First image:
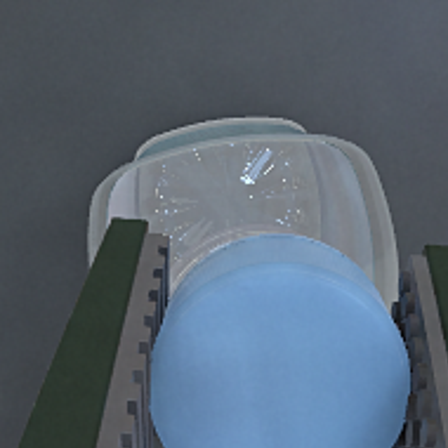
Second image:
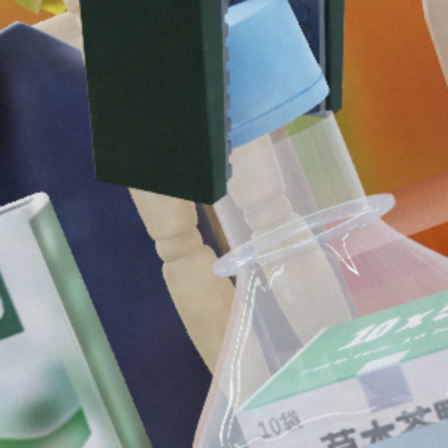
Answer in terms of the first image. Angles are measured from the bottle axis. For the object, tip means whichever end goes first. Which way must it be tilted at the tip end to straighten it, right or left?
left
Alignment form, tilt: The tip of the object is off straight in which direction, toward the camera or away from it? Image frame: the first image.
The tip is off straight by 1.6° away from the camera.
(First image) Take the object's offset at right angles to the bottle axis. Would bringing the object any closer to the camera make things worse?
Yes
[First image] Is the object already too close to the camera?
Yes
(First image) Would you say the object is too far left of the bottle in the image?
No
